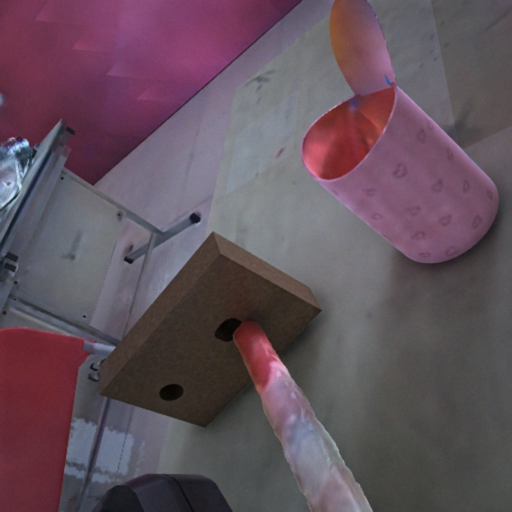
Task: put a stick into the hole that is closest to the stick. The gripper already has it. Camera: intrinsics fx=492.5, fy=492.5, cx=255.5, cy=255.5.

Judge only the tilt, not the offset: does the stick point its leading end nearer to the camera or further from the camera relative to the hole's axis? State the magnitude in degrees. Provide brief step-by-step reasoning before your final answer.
Leading end at x=246, y=332
50 mm back along its center line: x=269, y=375
If it were straight, that would be at x=266, y=391
The difference has a component of 12.1 px nearer to the camera
At about 1.13 px/mm, that's 12.1 / 1.13 = 10.7 mm
Its back end leans asin(10.7 / 50) = 12° that way, so its leading end points further from the camera
Answer: further, 12°

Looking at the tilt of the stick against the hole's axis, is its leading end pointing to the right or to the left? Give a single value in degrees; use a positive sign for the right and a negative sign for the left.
-5

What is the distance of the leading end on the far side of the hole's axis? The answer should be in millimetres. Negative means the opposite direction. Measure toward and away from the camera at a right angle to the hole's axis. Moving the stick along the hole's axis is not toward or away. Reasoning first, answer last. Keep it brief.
Leading end at x=246, y=332, hole at x=229, y=330
Gap along the axis ≈ 3.6 mm
Pushed straight in, it lands at x=245, y=328
Its miss has a component of 3.5 px further from the camera
Scale that way ≈ 1.09 px/mm
Offset = 3.5 / 1.09 = 3.2 mm
Answer: 3.2

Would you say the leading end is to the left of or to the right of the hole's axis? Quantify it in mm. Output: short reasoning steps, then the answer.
Leading end at x=246, y=332, hole at x=229, y=330
Gap along the axis ≈ 3.6 mm
Pushed straight in, it lands at x=245, y=328
Its miss has a component of 16.0 px to the right
Scale that way ≈ 1.52 px/mm
Offset = 16.0 / 1.52 = 10.5 mm
Answer: right, 10.5 mm
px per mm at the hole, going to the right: 1.5
